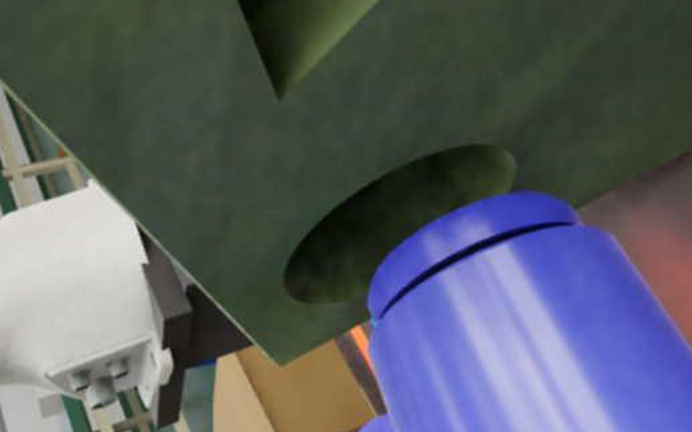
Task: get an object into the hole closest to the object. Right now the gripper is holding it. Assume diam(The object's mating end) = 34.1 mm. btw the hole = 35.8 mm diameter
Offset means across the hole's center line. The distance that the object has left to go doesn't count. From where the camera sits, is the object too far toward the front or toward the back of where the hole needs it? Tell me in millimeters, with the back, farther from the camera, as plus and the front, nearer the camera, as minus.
-5.9 mm
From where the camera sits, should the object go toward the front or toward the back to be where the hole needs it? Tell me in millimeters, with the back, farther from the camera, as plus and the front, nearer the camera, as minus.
+5.9 mm
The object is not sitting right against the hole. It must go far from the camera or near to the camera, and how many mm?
Far from the camera, by 5.9 mm.
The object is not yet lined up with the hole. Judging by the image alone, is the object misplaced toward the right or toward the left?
Toward the right
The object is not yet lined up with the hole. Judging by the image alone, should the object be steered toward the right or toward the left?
Toward the left
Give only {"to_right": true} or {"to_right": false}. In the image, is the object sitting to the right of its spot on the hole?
{"to_right": true}
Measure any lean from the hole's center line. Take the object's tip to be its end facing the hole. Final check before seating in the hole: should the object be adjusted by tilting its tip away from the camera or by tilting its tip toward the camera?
It should be adjusted by tilting its tip 5° toward the camera.
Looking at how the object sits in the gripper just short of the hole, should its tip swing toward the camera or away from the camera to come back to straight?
Its tip should swing 5° toward the camera.
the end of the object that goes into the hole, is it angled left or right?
right
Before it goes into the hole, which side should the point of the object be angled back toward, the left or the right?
It should be angled back toward the left.
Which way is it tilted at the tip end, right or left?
right
